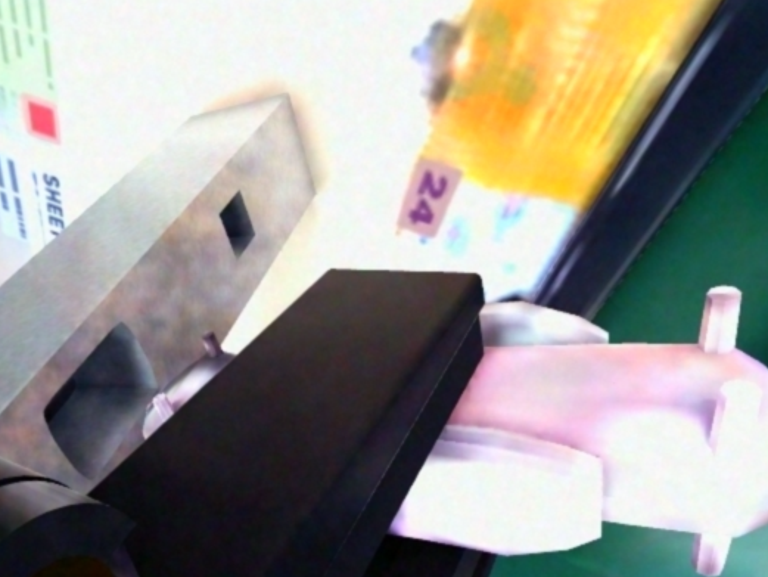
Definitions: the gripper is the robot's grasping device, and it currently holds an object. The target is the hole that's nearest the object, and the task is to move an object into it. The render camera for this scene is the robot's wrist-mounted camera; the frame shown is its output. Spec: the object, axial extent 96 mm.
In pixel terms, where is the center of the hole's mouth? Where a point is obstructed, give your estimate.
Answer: [107, 398]
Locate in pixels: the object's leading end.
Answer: [161, 402]
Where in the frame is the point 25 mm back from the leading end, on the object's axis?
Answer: [270, 408]
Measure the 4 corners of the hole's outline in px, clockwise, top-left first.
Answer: [122, 313], [161, 384], [90, 489], [36, 416]
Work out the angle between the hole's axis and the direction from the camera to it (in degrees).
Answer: 48
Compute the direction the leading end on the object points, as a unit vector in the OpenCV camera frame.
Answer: [-0.86, -0.03, 0.52]
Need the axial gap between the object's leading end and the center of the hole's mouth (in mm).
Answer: 15.6
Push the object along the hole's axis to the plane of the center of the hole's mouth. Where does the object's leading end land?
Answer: [102, 400]
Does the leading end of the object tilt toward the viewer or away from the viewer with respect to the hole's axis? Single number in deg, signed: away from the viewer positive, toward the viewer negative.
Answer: 2
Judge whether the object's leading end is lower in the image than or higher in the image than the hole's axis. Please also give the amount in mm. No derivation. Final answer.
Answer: 0.4 mm lower
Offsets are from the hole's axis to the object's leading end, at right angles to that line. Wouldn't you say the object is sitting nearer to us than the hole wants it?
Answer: Yes
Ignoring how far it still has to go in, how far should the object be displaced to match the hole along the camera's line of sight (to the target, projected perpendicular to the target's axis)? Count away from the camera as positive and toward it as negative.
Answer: +1.5 mm
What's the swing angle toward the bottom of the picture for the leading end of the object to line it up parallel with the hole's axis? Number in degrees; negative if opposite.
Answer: 1
